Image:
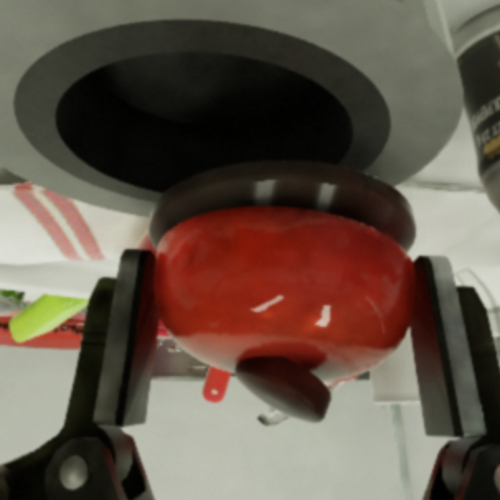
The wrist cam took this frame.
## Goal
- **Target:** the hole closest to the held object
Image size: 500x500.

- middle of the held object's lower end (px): [280, 229]
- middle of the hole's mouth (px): [207, 143]
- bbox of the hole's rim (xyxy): [55, 52, 353, 198]
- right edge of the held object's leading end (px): [408, 233]
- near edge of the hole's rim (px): [196, 51]
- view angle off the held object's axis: 65°
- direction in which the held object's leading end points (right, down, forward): [0.02, -0.80, 0.60]
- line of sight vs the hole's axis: 62°
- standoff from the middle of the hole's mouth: 15.8 mm
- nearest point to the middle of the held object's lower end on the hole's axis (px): [203, 200]
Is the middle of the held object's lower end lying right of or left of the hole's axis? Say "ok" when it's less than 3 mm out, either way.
right
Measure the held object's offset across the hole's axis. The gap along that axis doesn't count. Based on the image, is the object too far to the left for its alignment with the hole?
No
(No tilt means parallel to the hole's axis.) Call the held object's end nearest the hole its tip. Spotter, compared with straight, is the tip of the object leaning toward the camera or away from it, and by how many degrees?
Away from the camera, 6°
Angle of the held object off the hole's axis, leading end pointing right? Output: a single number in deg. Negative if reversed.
1
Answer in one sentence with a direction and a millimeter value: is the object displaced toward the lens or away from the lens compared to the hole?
It is displaced 20.2 mm away from the lens.
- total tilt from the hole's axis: 6°
